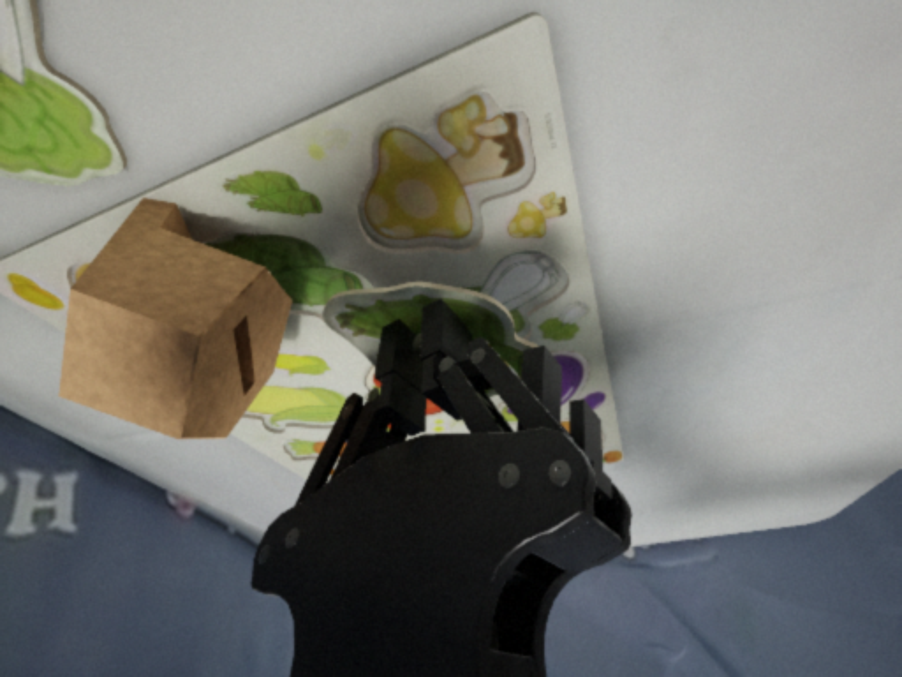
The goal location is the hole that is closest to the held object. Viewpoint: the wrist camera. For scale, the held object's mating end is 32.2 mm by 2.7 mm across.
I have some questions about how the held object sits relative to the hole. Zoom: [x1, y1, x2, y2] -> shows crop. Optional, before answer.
[130, 80, 580, 530]
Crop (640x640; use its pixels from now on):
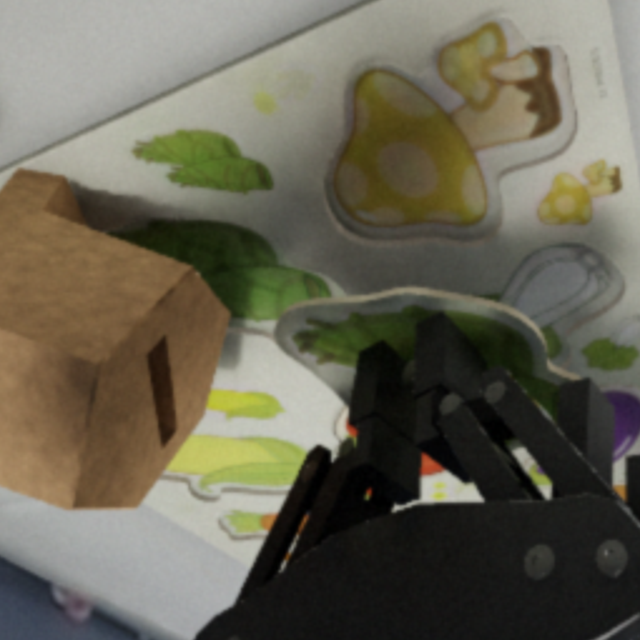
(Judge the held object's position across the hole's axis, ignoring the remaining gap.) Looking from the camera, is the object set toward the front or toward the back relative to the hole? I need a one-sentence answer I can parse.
It is set toward the front.
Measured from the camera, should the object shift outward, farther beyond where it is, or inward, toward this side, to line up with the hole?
Outward
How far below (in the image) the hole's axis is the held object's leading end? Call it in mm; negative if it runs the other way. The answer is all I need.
-24.7
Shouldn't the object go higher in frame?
No
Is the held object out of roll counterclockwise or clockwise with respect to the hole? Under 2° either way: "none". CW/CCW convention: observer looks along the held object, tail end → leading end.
clockwise
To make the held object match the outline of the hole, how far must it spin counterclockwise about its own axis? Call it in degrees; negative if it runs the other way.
9
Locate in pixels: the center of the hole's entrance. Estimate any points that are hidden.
(164, 396)
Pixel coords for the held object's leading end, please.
(275, 325)
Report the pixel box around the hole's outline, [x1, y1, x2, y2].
[146, 333, 178, 450]
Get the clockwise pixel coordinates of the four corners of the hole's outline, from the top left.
(166, 333), (178, 429), (162, 450), (146, 355)
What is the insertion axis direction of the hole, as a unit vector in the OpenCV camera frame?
[-0.94, -0.35, -0.02]
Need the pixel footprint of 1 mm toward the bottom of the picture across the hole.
4.3
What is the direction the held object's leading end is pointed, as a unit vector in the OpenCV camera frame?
[-0.95, -0.30, -0.08]
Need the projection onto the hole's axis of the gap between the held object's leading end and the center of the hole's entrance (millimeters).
19.5
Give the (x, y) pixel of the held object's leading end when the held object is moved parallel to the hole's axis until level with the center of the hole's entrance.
(197, 296)
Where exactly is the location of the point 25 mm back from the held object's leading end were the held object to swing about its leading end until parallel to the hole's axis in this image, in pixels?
(375, 362)
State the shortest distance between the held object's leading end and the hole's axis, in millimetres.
25.3
